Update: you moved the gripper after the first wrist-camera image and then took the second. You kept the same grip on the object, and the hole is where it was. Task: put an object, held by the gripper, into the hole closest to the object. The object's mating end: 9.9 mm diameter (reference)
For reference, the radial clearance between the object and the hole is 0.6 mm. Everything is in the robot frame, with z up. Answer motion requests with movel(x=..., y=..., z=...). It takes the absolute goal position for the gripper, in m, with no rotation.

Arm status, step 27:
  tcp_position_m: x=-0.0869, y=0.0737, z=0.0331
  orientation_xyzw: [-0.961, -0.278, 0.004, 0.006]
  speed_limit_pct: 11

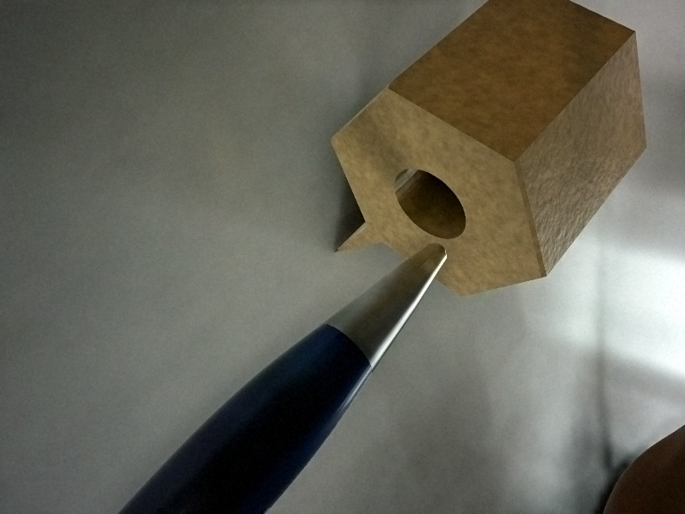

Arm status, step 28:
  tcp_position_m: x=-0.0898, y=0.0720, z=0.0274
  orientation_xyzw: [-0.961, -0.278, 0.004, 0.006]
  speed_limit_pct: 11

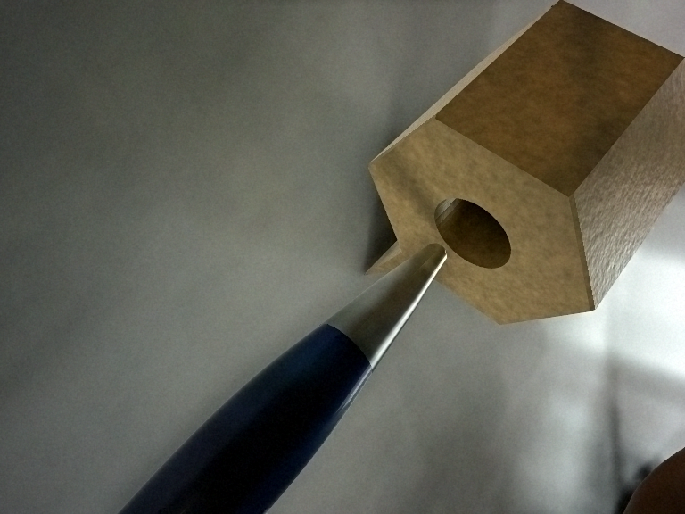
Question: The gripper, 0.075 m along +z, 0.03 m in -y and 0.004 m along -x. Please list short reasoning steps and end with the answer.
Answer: Now at x=-0.0898, y=0.0720, z=0.0274
Move by x=-0.0040, y=-0.0300, z=0.0750
x: -0.0898 - 0.0040 = -0.0938
y: 0.0720 - 0.0300 = 0.0420
z: 0.0274 + 0.0750 = 0.1024
So: movel(x=-0.0938, y=0.0420, z=0.1024)
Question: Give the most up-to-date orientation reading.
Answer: [-0.961, -0.278, 0.004, 0.006]
